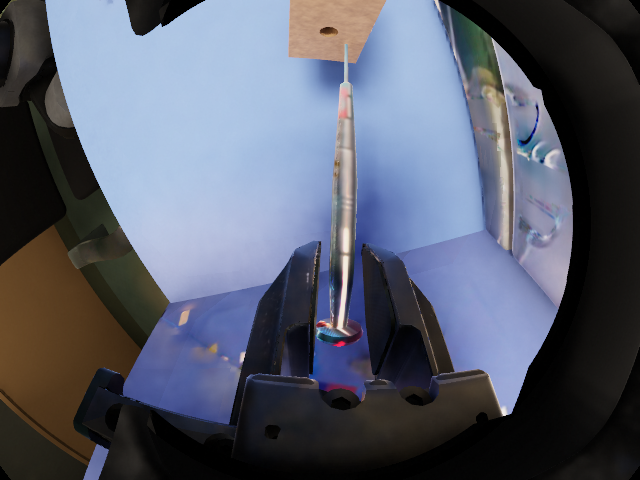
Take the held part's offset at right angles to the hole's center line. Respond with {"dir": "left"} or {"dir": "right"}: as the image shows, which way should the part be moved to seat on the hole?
{"dir": "left"}
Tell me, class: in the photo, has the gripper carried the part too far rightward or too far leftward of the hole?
It has carried it too far rightward.
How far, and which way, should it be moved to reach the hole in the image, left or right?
6.9 mm left
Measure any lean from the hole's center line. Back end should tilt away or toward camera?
toward
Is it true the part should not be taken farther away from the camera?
Yes
